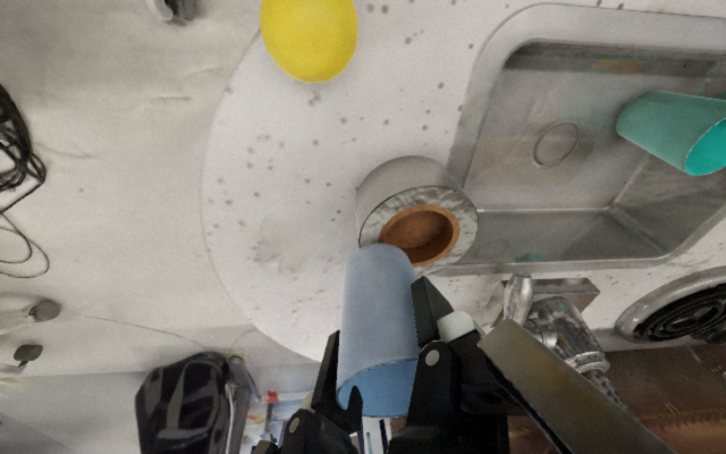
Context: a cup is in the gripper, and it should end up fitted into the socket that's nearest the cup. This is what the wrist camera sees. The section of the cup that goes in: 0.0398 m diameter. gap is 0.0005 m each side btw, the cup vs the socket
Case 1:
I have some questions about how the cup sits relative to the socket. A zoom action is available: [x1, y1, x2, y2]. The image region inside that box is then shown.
[190, 124, 520, 454]
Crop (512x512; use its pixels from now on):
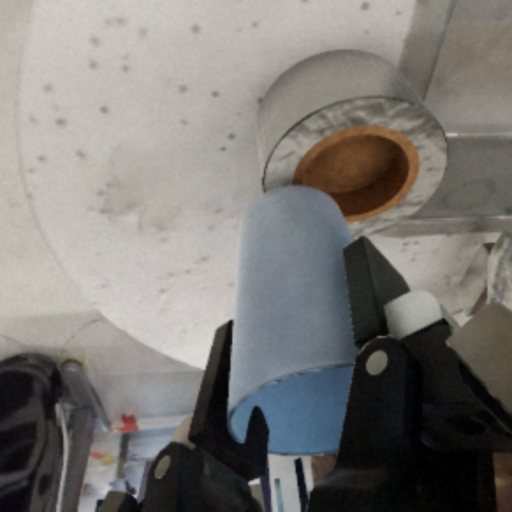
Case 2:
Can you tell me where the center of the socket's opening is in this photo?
[355, 178]
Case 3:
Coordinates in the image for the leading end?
[290, 223]
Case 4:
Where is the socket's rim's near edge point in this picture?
[347, 137]
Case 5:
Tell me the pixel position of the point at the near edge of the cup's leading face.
[276, 186]
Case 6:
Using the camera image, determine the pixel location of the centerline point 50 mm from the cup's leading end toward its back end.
[314, 352]
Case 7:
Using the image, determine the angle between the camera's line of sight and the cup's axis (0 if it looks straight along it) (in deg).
46°
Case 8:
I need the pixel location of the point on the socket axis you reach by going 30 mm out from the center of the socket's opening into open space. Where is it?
[379, 239]
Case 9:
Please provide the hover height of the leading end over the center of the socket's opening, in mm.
10 mm
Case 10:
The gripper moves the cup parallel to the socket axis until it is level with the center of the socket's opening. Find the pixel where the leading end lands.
[286, 203]
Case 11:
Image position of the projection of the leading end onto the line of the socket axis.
[363, 197]
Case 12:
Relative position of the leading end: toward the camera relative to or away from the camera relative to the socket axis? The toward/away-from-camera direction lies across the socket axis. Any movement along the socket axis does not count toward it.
away
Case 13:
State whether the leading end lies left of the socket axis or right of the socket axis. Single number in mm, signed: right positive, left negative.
-28
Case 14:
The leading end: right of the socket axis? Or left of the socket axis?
left
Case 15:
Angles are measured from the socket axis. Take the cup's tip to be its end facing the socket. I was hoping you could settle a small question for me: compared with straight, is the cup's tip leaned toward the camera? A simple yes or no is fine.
No
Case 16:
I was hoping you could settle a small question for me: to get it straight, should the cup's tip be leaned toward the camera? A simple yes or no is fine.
Yes
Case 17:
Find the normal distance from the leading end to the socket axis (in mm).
28 mm
